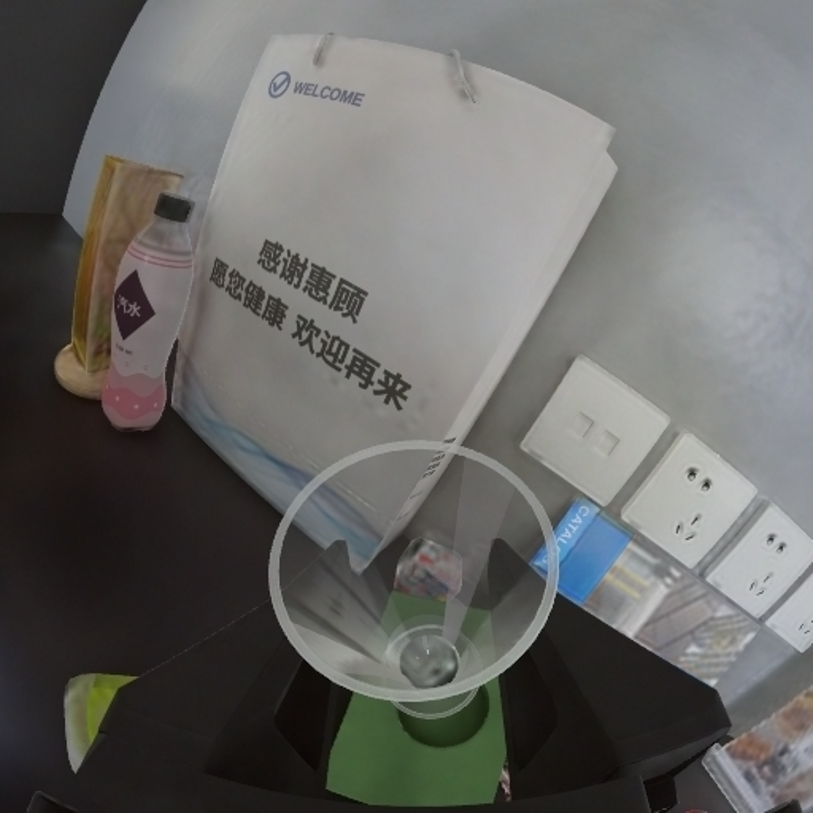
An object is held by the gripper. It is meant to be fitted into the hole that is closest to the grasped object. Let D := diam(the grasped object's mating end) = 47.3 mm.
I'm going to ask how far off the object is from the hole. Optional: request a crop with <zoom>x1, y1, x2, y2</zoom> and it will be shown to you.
<zoom>280, 403, 690, 813</zoom>
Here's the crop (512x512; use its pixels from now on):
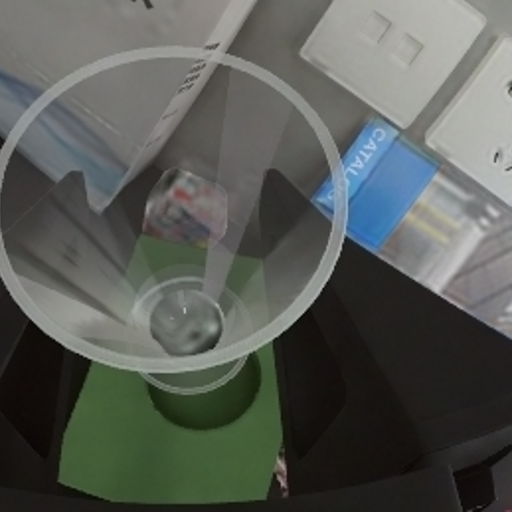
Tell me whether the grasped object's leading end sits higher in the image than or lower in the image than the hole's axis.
Higher
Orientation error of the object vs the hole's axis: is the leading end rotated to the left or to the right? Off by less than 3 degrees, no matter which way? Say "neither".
neither
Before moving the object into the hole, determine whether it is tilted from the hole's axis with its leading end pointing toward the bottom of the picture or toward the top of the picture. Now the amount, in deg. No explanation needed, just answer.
4 degrees up
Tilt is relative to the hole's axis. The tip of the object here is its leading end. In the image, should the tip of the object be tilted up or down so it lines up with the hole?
down
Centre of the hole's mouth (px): [202, 376]
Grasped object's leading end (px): [188, 334]
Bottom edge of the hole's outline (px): [204, 430]
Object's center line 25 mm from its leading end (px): [186, 324]
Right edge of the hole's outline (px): [261, 371]
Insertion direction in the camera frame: [0.08, 0.77, 0.64]
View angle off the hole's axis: 7 degrees
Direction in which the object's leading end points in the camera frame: [0.08, 0.72, 0.69]
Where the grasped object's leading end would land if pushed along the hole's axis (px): [190, 350]
